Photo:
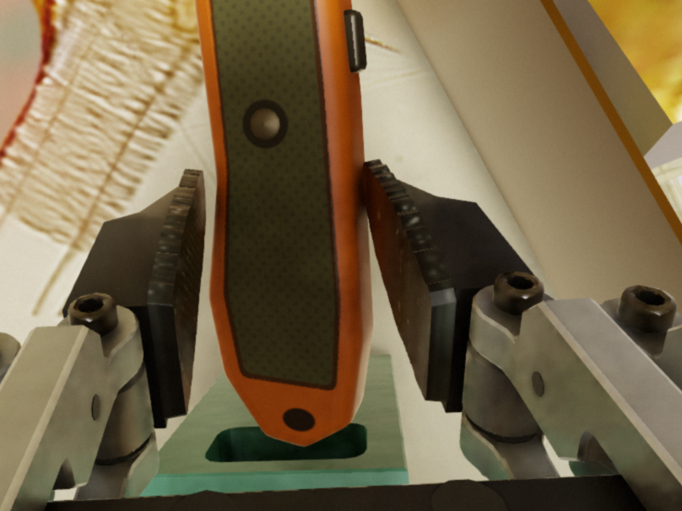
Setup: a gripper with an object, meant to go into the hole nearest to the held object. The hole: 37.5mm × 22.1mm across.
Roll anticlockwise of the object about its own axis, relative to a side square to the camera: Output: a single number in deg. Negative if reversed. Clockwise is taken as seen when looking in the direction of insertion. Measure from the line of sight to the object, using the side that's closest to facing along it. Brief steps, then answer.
Across its leading end, its midline runs from [279, 429] to [328, 435]
Square to the camera, that would run from [278, 434] to [329, 430]
So it's rolled about 20° clockwise
=> -20
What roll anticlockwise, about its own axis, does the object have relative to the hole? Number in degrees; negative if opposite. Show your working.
Across its leading end, its midline runs from [279, 429] to [328, 435]
Matched to the hole, that would run from [278, 432] to [329, 432]
So it's rolled about 13° clockwise
=> -13
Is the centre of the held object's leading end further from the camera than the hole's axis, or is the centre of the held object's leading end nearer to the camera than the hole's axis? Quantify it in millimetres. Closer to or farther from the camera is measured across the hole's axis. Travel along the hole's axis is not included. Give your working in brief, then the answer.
Leading end at [303, 432], hole at [287, 441]
Gap along the axis ≈ 5.0 mm
Pushed straight in, it lands at [305, 454]
Its miss has a component of 14.7 px nearer to the camera
Scale that way ≈ 1.66 px/mm
Offset = 14.7 / 1.66 = 8.9 mm
=> Nearer, 8.9 mm
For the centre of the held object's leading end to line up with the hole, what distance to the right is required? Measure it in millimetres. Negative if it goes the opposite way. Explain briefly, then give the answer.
Leading end at [303, 432], hole at [287, 441]
Gap along the axis ≈ 5.0 mm
Pushed straight in, it lands at [305, 454]
Its miss has a component of 17.0 px to the right
Scale that way ≈ 4.32 px/mm
Offset = 17.0 / 4.32 = 3.9 mm
=> -3.9
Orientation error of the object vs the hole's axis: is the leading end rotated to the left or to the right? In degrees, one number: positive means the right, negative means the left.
0
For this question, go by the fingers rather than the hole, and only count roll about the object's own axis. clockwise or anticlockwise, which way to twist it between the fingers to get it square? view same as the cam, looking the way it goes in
anticlockwise
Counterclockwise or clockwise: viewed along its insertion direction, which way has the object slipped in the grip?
It has slipped clockwise in the grip.
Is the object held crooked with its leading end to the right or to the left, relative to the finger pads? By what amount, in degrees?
Right, 2°
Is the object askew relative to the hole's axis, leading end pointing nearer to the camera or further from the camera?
Further
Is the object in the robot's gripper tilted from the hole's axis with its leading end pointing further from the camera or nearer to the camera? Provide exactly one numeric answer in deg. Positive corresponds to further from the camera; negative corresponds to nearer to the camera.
9
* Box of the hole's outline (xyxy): [205, 423, 367, 462]
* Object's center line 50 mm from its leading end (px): [286, 214]
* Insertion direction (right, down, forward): [0.09, 1.00, -0.01]
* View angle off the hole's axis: 70°
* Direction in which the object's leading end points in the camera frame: [0.08, 0.99, 0.15]
